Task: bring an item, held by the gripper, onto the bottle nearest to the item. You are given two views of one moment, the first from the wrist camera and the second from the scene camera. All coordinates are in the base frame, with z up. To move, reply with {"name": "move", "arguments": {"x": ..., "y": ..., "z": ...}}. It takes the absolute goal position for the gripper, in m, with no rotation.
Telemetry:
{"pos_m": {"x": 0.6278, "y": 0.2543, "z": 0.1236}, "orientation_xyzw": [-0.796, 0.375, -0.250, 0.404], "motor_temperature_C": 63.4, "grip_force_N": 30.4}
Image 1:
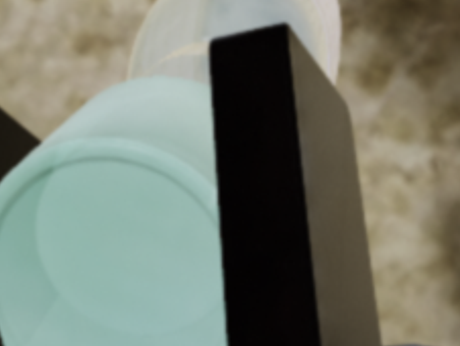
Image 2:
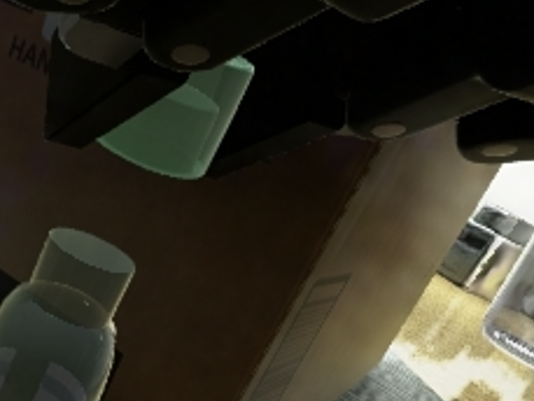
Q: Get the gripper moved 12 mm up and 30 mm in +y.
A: {"name": "move", "arguments": {"x": 0.6278, "y": 0.2843, "z": 0.1356}}
